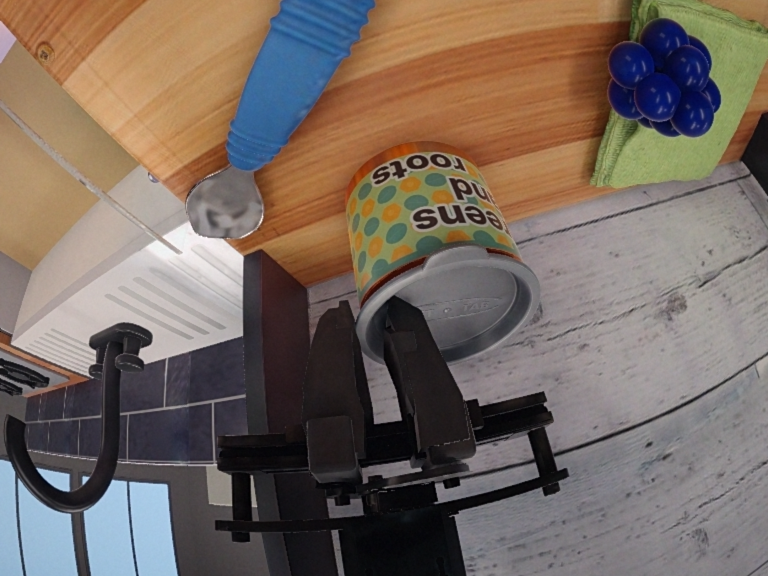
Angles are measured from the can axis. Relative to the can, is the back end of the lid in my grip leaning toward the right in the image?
Yes
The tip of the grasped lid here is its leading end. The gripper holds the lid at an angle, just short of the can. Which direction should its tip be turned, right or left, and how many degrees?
Right, 2 degrees
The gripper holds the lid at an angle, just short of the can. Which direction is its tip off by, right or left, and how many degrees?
Left, 2 degrees
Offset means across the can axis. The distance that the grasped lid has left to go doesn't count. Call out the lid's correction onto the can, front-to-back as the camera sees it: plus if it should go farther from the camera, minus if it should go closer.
+4 mm
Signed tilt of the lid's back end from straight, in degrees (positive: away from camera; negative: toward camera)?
-9°
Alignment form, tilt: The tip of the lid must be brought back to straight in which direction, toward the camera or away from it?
The tip must be brought back 9° toward the camera.
